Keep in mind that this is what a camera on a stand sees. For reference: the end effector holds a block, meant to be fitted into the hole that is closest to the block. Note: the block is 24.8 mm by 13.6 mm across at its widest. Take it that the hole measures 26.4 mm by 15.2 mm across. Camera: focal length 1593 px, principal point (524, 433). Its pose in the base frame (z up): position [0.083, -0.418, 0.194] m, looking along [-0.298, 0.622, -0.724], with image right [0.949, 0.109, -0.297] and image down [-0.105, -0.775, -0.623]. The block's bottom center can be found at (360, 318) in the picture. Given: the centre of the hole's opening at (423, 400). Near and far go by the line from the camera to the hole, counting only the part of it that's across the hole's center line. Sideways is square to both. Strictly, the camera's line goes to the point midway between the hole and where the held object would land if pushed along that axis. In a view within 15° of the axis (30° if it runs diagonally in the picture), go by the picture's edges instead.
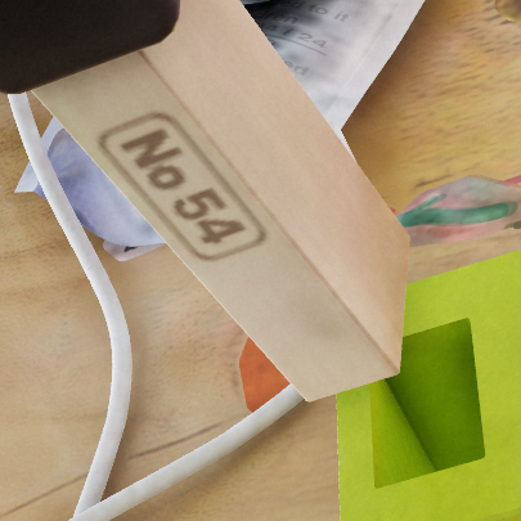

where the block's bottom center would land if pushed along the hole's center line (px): (394, 379)

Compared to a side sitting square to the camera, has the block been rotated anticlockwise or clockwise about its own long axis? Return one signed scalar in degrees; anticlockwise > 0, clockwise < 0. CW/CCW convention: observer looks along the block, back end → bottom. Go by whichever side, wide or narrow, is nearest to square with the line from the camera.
-31

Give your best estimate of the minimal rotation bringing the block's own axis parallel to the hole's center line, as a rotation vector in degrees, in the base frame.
[-2, 8, 0]
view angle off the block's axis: 52°
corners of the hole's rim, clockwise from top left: (367, 347), (469, 316), (485, 457), (374, 489)

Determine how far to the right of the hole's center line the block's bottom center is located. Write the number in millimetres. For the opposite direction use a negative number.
-2.2

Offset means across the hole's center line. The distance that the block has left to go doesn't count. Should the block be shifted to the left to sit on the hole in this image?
No

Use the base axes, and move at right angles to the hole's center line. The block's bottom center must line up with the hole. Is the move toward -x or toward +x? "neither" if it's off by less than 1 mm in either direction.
+x

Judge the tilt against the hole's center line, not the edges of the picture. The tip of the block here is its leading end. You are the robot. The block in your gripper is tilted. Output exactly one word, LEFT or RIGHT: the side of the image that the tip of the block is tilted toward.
RIGHT
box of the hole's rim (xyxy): [367, 316, 485, 489]
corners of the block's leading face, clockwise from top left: (323, 266), (411, 236), (401, 375), (307, 404)

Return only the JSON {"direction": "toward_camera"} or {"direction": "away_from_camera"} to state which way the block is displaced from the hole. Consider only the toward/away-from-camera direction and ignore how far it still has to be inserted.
{"direction": "away_from_camera"}

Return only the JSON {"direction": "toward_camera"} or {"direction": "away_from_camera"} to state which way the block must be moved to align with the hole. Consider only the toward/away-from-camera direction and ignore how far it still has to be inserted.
{"direction": "toward_camera"}
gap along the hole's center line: 12.5 mm

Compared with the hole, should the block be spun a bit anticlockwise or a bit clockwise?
anticlockwise

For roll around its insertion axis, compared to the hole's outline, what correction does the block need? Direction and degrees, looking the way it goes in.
Counterclockwise 7°
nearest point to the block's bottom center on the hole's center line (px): (390, 337)
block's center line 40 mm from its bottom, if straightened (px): (229, 79)
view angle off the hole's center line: 46°

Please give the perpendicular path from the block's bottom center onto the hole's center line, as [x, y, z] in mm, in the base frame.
[5.0, -4.4, 0.0]
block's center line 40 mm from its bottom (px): (186, 99)

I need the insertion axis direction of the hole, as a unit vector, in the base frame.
[0.00, 0.00, -1.00]
